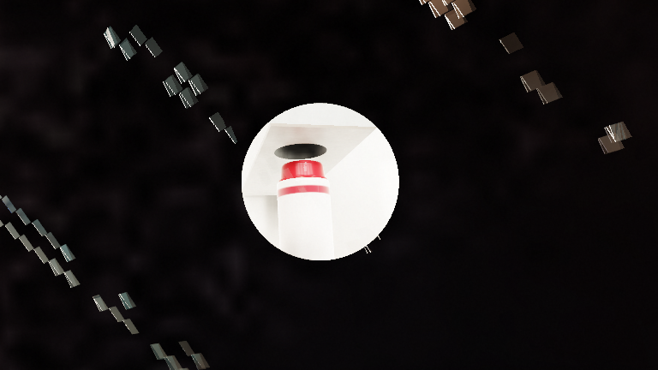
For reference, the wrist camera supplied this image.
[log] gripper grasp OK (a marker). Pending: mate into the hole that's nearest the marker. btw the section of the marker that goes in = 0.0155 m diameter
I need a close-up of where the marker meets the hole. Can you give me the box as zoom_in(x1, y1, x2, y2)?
zoom_in(220, 80, 370, 230)
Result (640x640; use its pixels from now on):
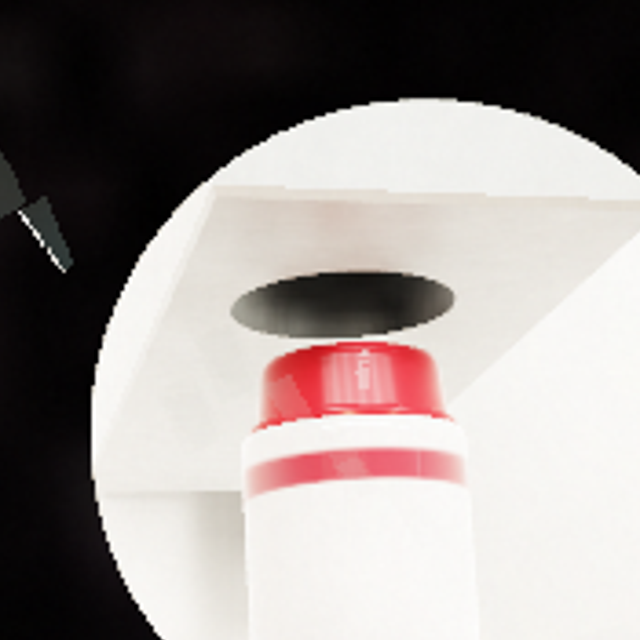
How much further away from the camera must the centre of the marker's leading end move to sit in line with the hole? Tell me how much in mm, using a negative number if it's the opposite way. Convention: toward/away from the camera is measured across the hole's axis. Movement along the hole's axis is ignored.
+3.4
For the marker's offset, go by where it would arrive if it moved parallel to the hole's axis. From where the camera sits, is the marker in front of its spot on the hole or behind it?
in front
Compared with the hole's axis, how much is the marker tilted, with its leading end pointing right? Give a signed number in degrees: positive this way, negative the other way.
0
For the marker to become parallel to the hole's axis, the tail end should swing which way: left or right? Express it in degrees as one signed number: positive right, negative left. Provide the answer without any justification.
0
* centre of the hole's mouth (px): (343, 307)
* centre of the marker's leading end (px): (350, 360)
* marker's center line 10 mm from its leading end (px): (358, 501)
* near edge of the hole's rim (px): (341, 271)
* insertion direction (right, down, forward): [-0.08, -0.97, 0.22]
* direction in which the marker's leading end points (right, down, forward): [-0.07, -0.98, 0.20]
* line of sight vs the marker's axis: 75°
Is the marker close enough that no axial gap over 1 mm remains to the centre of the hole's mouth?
no
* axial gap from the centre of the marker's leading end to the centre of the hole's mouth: 5.0 mm
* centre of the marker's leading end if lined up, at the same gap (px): (348, 373)
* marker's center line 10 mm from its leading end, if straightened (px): (359, 500)
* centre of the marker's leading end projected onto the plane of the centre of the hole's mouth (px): (345, 292)
